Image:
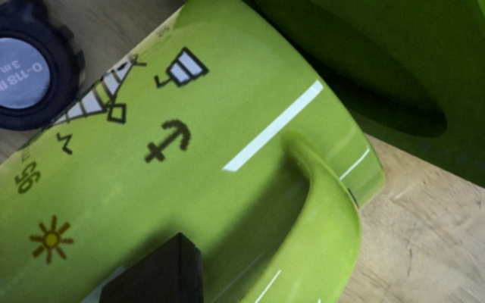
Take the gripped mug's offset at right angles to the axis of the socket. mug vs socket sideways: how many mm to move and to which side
4.3 mm, right
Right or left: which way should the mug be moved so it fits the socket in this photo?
right
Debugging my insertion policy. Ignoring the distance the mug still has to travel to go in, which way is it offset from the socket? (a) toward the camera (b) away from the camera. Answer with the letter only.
a
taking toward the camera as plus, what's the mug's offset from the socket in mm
+4.7 mm
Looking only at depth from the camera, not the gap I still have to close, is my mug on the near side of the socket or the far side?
It's on the near side.
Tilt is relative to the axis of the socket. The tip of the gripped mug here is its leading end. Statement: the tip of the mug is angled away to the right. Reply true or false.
true
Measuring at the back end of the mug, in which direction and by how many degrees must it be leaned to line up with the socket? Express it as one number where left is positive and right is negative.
-13°
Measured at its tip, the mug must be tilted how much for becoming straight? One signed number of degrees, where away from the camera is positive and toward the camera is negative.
-2°
